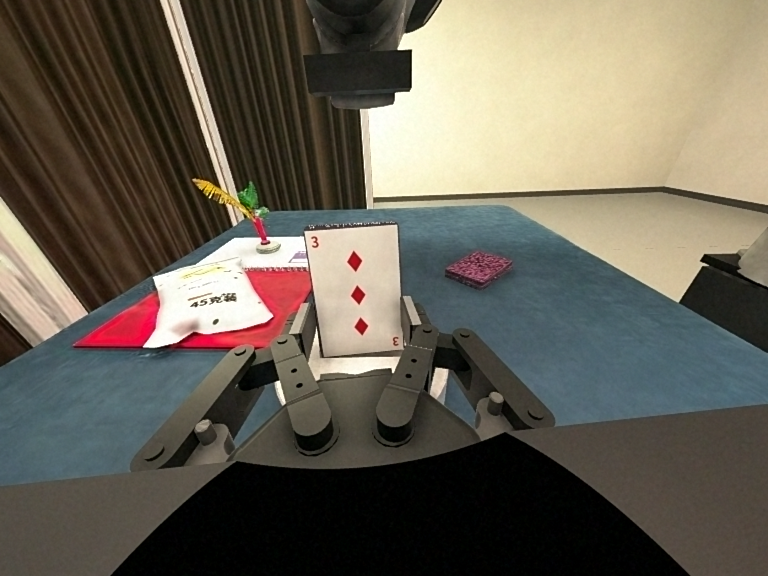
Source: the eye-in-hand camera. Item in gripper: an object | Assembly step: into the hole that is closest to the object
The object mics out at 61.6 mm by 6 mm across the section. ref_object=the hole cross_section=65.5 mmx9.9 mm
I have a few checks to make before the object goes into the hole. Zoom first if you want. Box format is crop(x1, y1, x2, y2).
crop(250, 180, 450, 380)
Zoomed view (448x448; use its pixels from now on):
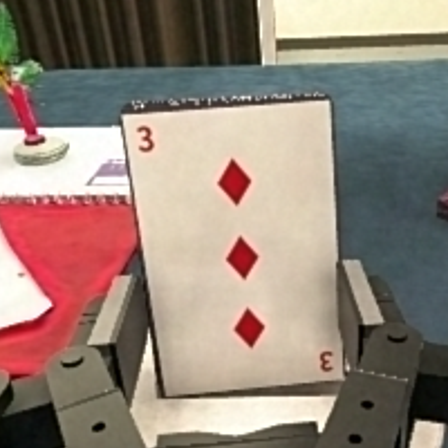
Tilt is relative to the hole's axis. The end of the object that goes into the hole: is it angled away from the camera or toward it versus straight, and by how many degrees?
Toward the camera, 13°
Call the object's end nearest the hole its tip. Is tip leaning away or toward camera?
toward
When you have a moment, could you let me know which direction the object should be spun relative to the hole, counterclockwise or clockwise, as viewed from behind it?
Clockwise
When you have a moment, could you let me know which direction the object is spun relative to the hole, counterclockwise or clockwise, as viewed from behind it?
Counterclockwise
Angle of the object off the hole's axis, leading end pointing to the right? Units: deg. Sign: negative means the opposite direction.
-1
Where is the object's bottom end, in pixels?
(253, 385)
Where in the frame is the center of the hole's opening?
(252, 386)
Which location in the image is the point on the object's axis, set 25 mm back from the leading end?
(246, 315)
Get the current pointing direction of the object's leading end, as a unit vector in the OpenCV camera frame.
[0.05, 0.95, 0.29]
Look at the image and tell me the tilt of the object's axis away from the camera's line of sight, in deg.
59
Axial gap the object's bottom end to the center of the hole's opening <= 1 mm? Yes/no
Yes
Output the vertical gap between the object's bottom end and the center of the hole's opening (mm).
1
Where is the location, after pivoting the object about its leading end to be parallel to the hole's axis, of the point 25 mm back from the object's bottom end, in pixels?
(246, 325)
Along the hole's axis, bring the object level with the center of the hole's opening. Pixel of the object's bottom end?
(253, 386)
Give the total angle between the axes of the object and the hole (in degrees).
13
